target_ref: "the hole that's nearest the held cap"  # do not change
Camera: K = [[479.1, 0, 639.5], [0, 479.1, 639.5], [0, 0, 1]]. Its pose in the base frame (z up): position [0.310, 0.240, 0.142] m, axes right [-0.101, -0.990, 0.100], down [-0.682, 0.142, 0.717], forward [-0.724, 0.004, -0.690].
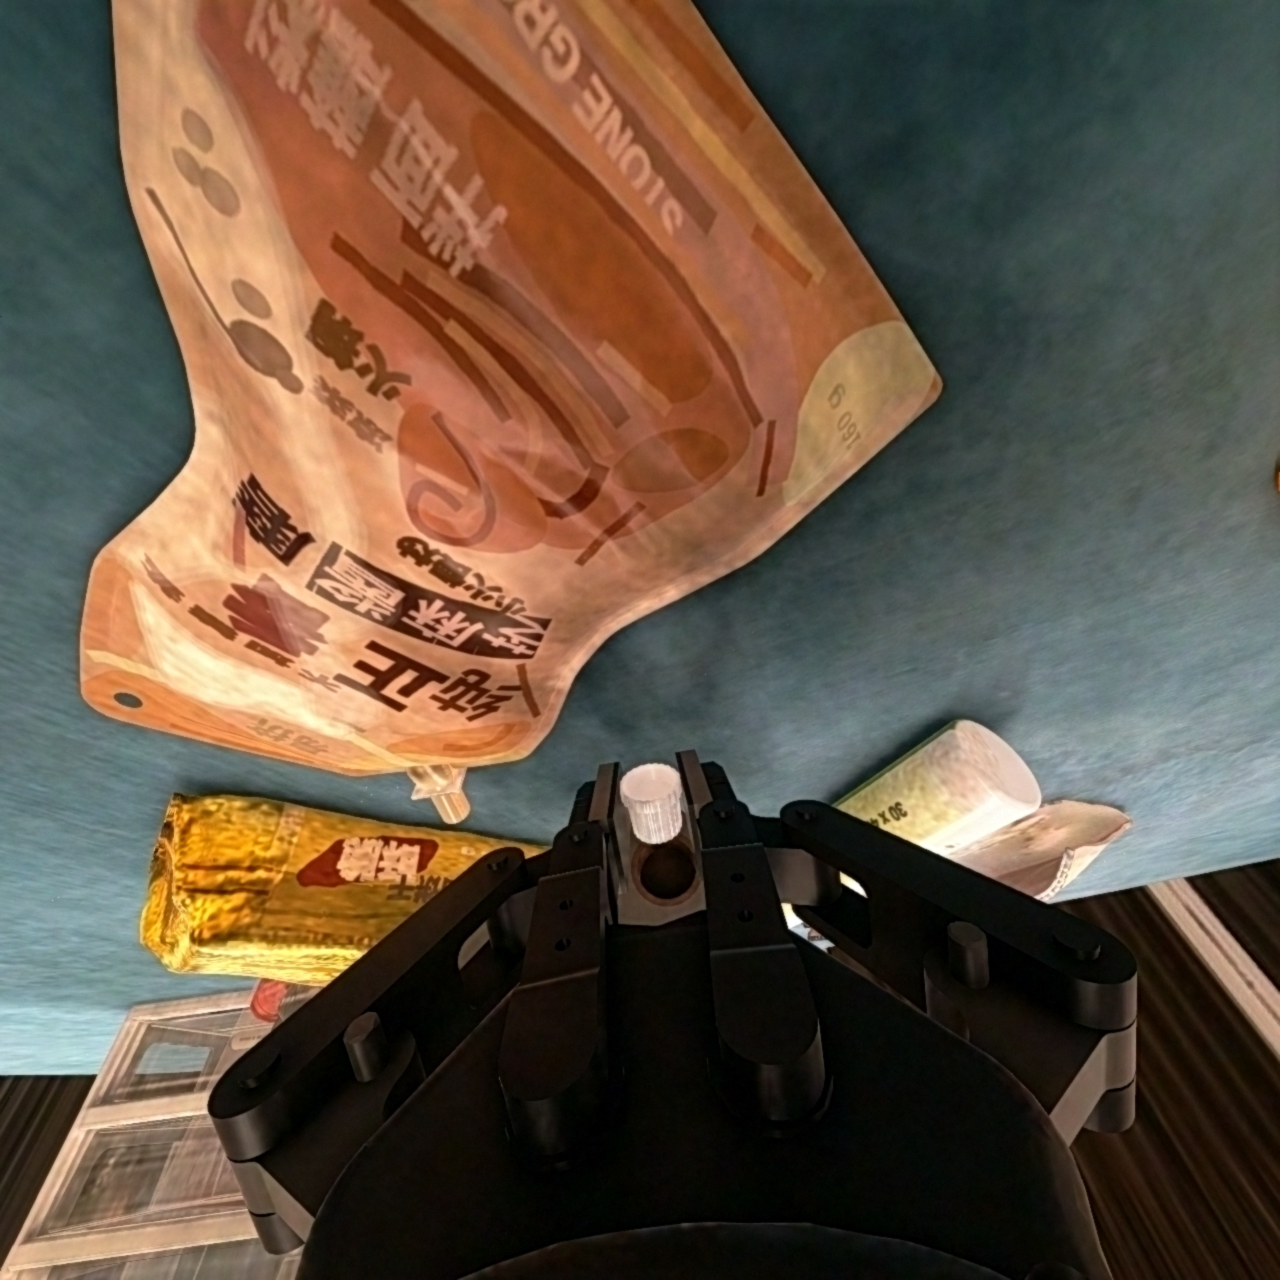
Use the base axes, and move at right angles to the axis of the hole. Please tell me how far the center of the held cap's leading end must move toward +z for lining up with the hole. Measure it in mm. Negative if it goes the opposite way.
3.2

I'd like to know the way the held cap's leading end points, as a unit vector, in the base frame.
[-0.90, -0.03, 0.44]

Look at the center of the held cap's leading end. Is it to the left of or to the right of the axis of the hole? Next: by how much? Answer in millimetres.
Left, 0.4 mm

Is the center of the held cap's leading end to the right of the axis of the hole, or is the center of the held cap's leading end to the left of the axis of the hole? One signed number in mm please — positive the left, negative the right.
0.4

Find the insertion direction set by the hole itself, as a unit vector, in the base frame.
[-1.00, 0.00, 0.00]

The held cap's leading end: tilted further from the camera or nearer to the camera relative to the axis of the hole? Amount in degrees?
Nearer, 25.9 deg

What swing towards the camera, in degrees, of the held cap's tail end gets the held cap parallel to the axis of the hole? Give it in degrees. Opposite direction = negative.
25.9

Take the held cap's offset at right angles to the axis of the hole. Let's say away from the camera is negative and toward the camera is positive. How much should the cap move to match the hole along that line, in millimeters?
+3.2 mm

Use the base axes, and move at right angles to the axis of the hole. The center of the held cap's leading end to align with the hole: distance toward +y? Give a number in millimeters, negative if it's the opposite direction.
-0.6
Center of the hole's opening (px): (666, 866)
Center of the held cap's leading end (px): (657, 826)
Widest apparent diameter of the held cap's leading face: 50 px
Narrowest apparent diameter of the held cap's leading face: 35 px
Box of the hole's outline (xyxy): [637, 837, 696, 898]
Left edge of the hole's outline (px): (637, 872)
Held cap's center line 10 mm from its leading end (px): (653, 801)
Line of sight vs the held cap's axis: 48.2 deg
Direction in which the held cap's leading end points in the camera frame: [0.16, 0.92, 0.35]
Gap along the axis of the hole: 28.2 mm
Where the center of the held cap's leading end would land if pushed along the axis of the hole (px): (663, 857)
